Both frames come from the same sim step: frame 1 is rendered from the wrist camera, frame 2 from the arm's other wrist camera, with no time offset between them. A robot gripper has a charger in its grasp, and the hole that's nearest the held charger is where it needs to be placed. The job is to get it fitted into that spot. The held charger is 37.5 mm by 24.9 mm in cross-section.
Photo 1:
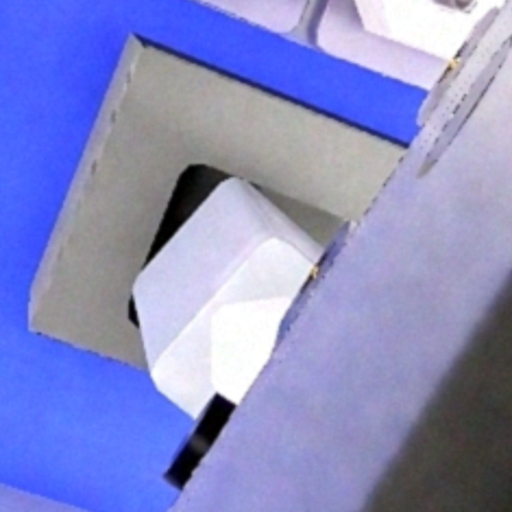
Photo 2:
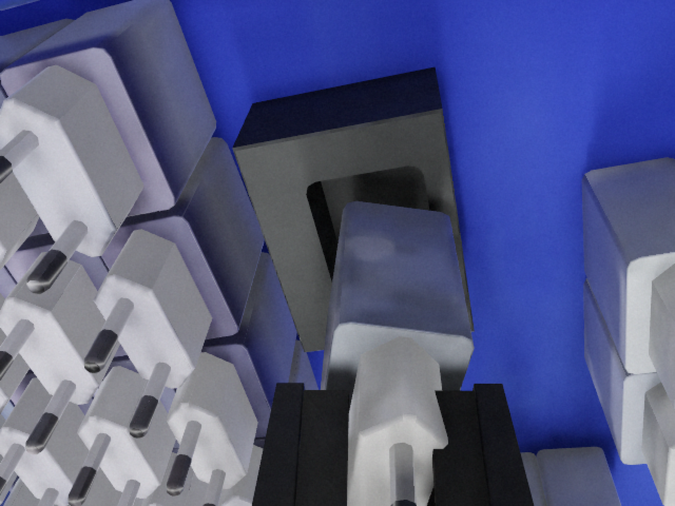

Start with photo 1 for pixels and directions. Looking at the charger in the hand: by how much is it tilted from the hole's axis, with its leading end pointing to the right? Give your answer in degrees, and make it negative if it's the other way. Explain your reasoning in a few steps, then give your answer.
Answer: Leading end at x=267, y=305
10 mm back along its center line: x=277, y=323
If it were straight, that would be at x=277, y=322
The difference has a component of 0.2 px to the left
At about 6.61 px/mm, that's 0.2 / 6.61 = 0.0 mm
Its back end leans asin(0.0 / 10) = 0° that way
So: 0
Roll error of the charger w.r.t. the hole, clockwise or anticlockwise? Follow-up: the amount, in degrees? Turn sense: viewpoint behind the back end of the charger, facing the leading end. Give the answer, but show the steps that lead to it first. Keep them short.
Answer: Across its leading end, its midline runs from x=214, y=364 to x=320, y=246
Matched to the hole, that would run from x=237, y=377 to x=298, y=232
So it's rolled about 20° clockwise
So: 20° clockwise
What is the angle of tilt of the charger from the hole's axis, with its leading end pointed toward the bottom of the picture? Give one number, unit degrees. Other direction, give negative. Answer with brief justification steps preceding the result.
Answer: Leading end at x=267, y=305
10 mm back along its center line: x=277, y=323
If it were straight, that would be at x=277, y=322
The difference has a component of 1.3 px toward the bottom of the picture
At about 6.5 px/mm, that's 1.3 / 6.5 = 0.2 mm
Its back end leans asin(0.2 / 10) = 1° that way, so its leading end points toward the top of the picture
So: -1
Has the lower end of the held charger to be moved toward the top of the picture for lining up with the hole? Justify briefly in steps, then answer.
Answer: Leading end at x=267, y=305, hole at x=271, y=284
Gap along the axis ≈ 9.5 mm
Pushed straight in, it lands at x=258, y=290
Its miss has a component of 6.2 px toward the bottom of the picture
Scale that way ≈ 5.99 px/mm
Offset = 6.2 / 5.99 = 1.0 mm
So: yes
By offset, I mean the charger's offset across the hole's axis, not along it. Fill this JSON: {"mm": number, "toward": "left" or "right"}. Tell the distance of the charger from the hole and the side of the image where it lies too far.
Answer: {"mm": 2.0, "toward": "left"}
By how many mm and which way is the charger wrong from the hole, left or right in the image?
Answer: 2.0 mm left
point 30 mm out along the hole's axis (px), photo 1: x=303, y=333
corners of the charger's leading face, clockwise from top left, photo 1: x=232, y=168, x=405, y=320, x=301, y=436, x=124, y=289
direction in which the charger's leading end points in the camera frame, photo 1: [-0.15, -0.20, 0.97]
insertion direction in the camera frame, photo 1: [-0.15, -0.18, 0.97]
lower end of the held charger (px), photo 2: x=385, y=270
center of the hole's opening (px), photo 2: x=377, y=244
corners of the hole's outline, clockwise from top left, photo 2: x=303, y=184, x=421, y=163, x=445, y=299, x=341, y=313
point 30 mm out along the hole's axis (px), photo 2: x=375, y=323
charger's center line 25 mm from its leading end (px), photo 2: x=387, y=340
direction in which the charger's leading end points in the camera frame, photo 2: [0.05, -0.57, 0.82]
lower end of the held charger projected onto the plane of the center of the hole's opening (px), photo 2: x=385, y=248
